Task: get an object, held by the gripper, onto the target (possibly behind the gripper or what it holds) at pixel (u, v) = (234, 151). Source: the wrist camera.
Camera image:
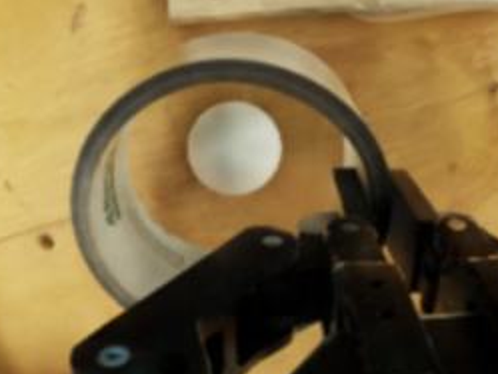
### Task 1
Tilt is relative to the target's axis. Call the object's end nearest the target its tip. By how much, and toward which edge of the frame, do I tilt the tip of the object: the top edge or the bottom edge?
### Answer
16° toward the bottom edge

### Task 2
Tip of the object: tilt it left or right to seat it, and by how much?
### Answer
Left by 3°

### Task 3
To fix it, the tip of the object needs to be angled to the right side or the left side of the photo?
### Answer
It needs to be angled to the left side.

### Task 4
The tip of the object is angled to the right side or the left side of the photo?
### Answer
It is angled to the right side.
